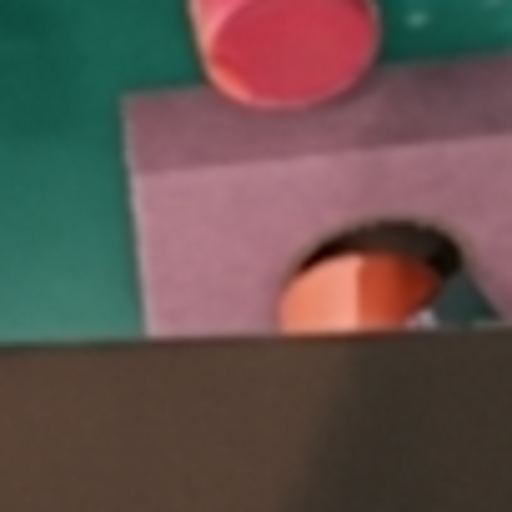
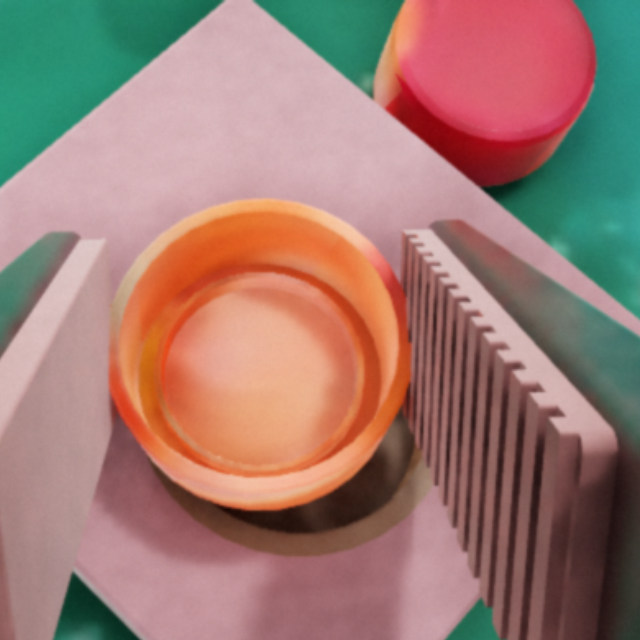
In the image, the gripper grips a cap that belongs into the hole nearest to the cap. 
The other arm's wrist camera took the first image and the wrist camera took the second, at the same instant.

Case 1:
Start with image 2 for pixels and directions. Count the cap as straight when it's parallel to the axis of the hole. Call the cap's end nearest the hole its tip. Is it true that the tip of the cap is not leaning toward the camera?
Yes

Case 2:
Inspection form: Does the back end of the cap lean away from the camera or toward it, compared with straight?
The back end leans 2° toward the camera.

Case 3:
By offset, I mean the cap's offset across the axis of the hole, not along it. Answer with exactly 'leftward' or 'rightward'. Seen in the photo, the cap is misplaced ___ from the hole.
leftward

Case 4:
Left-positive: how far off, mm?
4.9 mm
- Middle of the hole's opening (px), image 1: (379,273)
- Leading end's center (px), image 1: (362,296)
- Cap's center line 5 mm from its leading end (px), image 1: (367,321)
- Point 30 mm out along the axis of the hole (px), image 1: (423,422)
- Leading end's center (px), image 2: (259,379)
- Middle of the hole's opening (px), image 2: (296,395)
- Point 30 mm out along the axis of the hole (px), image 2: (333,296)
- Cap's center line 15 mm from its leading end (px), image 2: (262,334)
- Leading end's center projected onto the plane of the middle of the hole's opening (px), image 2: (257,386)
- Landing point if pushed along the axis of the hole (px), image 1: (358,283)

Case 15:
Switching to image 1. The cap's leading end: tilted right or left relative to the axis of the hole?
Right

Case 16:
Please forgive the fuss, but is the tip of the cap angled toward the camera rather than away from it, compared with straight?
Yes
